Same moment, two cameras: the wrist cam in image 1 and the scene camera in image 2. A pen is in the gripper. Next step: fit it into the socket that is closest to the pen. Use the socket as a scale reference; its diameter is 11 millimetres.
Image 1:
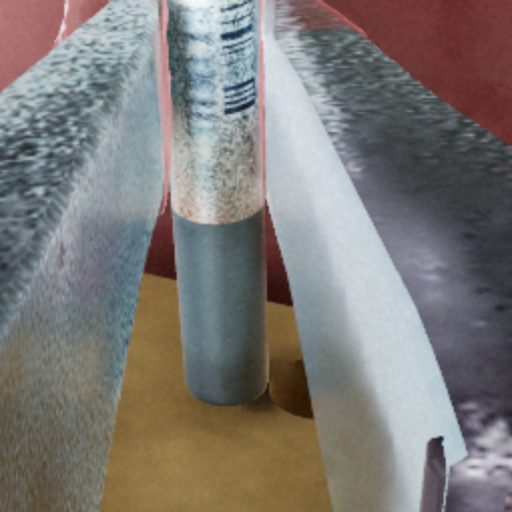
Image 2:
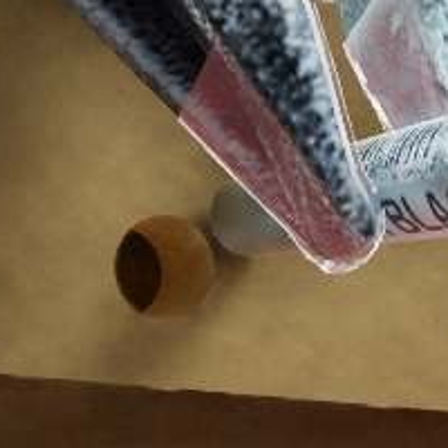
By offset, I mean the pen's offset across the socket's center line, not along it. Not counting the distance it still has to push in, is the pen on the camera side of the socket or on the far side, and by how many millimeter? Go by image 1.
On the camera side, 1.9 mm.
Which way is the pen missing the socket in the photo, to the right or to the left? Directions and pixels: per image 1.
It's missing it to the left.
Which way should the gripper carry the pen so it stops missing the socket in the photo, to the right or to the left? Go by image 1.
It should carry it to the right.
